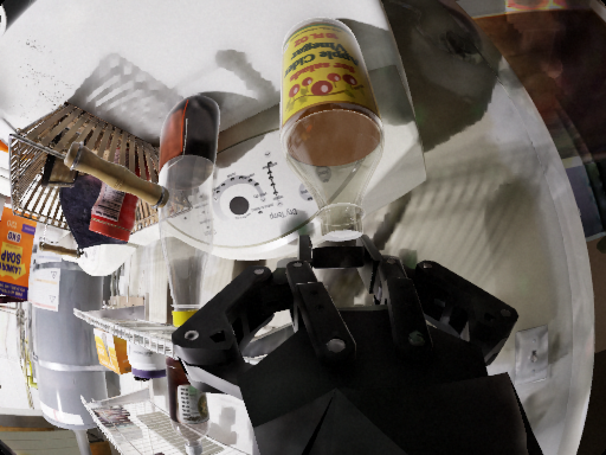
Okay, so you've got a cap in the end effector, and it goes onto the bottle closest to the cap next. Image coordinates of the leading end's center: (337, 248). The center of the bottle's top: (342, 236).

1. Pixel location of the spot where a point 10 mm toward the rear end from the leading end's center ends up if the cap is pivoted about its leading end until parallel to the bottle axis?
(339, 265)

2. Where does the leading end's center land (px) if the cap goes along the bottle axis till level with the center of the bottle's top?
(337, 238)

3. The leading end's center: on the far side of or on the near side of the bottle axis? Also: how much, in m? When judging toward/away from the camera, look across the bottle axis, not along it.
Unclear from this view: probably between 0.005 m to the near side and 0.007 m to the far side. A closer look or another angle would help.

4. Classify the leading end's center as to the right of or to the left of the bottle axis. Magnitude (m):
left, 0.003 m

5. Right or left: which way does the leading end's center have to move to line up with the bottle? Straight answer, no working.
right

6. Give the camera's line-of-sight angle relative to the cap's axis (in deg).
85 degrees

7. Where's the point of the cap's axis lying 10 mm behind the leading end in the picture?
(338, 265)

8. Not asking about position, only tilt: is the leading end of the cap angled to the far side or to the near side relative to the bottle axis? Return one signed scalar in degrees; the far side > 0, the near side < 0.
-7

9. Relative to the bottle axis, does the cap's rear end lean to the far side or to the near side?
far side

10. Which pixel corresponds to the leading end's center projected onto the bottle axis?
(343, 246)

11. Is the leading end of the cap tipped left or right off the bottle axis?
right

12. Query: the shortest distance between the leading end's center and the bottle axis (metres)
0.006 m

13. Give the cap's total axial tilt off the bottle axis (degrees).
7 degrees
